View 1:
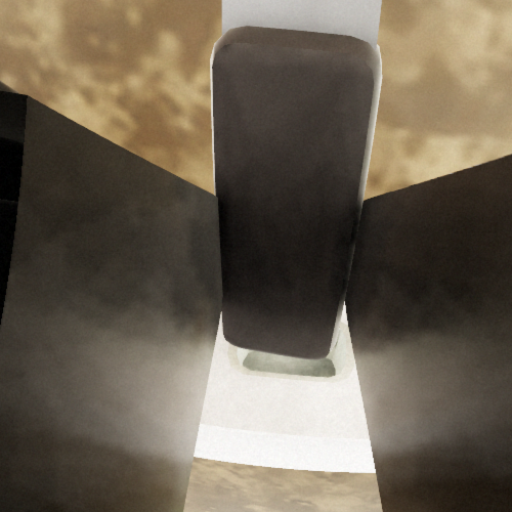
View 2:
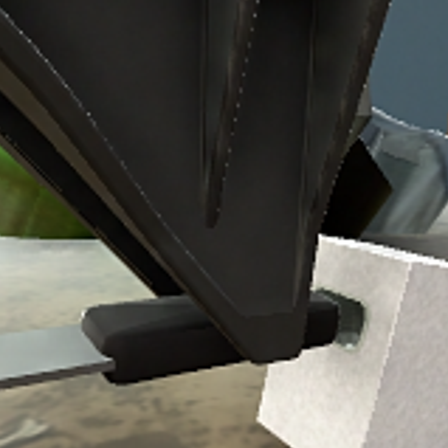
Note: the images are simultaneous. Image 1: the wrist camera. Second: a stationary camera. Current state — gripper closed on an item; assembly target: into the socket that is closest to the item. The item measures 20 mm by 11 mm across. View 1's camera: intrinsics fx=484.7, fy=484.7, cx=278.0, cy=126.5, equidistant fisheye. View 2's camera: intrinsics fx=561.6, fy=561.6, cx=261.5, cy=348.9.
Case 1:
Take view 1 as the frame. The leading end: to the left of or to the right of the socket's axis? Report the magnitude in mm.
2.5 mm left
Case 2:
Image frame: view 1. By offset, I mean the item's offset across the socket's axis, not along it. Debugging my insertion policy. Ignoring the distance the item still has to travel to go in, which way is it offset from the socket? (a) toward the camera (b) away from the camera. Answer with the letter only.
a
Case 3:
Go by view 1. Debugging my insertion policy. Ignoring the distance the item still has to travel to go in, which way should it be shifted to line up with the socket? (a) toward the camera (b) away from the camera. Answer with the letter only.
b
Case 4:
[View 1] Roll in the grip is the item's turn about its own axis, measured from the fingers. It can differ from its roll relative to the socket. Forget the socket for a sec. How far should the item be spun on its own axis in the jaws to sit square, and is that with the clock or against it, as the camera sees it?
10 degrees against the clock
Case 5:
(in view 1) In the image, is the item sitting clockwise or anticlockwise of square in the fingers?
clockwise
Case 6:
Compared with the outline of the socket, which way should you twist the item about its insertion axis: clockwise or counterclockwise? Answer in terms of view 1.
Twist it counterclockwise.
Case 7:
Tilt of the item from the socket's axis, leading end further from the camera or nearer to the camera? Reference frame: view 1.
nearer
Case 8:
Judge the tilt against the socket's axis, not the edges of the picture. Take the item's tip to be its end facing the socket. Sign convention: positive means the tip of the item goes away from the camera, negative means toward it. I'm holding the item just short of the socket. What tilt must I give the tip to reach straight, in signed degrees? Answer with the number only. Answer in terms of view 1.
10
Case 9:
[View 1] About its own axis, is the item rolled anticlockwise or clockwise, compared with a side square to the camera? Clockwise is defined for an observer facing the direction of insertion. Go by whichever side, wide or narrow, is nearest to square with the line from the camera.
clockwise
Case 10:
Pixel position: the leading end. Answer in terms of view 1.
x=279, y=337
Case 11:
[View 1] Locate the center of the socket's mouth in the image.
x=292, y=347
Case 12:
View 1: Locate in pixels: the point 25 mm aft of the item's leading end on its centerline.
x=286, y=235
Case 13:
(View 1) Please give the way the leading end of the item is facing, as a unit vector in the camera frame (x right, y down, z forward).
[-0.04, 0.88, 0.47]
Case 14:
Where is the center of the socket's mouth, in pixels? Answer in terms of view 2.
x=334, y=317
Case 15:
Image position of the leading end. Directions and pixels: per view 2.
x=319, y=311
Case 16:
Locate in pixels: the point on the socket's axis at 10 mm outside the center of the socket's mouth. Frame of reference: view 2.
x=304, y=315
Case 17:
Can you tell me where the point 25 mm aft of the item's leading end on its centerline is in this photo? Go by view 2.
x=231, y=324
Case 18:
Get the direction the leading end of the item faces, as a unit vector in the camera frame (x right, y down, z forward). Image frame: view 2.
[0.84, -0.16, 0.52]
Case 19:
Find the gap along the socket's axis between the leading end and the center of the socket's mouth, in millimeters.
7.6
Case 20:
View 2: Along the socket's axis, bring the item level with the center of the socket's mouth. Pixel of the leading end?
x=342, y=312
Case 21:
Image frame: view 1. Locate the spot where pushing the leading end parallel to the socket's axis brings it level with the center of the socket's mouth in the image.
x=278, y=354
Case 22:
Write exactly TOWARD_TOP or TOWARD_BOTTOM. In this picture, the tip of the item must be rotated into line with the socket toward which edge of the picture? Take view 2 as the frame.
TOWARD_BOTTOM
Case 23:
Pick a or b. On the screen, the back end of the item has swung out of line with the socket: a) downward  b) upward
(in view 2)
a
